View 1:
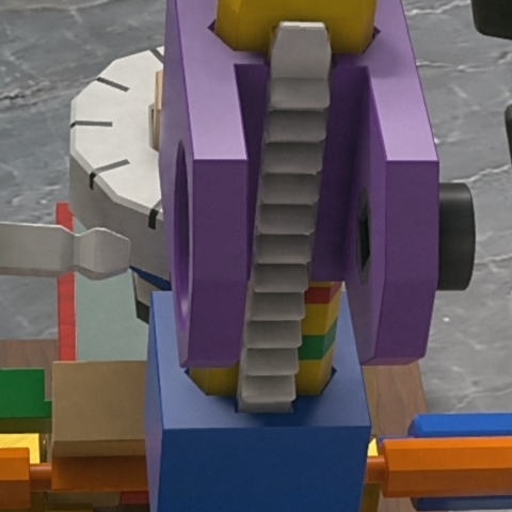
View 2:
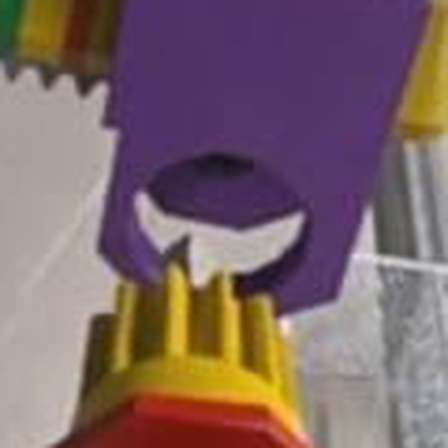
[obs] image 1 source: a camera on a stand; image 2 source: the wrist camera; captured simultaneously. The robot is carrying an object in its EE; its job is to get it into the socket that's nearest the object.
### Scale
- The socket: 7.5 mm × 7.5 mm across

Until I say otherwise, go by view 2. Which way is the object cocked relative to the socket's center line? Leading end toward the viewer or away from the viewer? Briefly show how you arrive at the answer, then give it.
Leading end at (187, 247)
30 mm back along its center line: (186, 388)
If it were straight, that would be at (171, 393)
The difference has a component of 5.6 px toward the viewer
At about 6.11 px/mm, that's 5.6 / 6.11 = 0.9 mm
Its back end leans asin(0.9 / 30) = 2° that way, so its leading end points away from the viewer
Answer: Away
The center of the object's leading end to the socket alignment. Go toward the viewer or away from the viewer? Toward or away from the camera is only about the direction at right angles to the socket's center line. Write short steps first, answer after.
View 2: leading end at (187, 247), socket at (223, 142)
View 1: leading end at (129, 256), socket at (364, 236)
Let g be the gap along the axis, d the offset away from view 2's camera, and s the offset to the right in view 2
s ≈ -4.6 mm
In view 2 it looks 16.4 mm out along the axis: 0.51 g + 0.86 d + 0.02 s = 16.4
In view 1 it looks 35.9 mm out along the axis: 0.99 g - 0.13 d - 0.08 s = 35.9
Solving: g = 35.6 mm, d = -2.0 mm
Answer: Away
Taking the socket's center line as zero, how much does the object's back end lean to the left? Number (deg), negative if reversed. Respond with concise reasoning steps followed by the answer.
Leading end at (187, 247)
30 mm back along its center line: (186, 388)
If it were straight, that would be at (171, 393)
The difference has a component of 13.9 px to the right
At about 7.97 px/mm, that's 13.9 / 7.97 = 1.7 mm
Its back end leans asin(1.7 / 30) = 3° that way, so its leading end points to the left
Answer: -3
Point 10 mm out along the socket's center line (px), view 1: (299, 236)
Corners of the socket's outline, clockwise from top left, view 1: (366, 204), (369, 252), (361, 268), (359, 221)
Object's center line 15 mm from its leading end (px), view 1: (29, 250)
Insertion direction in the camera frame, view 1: [0.97, -0.01, 0.23]
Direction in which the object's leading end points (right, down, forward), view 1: [0.97, 0.05, 0.24]
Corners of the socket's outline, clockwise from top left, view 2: (194, 142), (222, 117), (252, 142), (224, 167)
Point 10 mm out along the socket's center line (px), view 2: (221, 171)
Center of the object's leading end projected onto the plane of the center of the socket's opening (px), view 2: (200, 132)
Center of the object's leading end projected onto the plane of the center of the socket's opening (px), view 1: (360, 255)
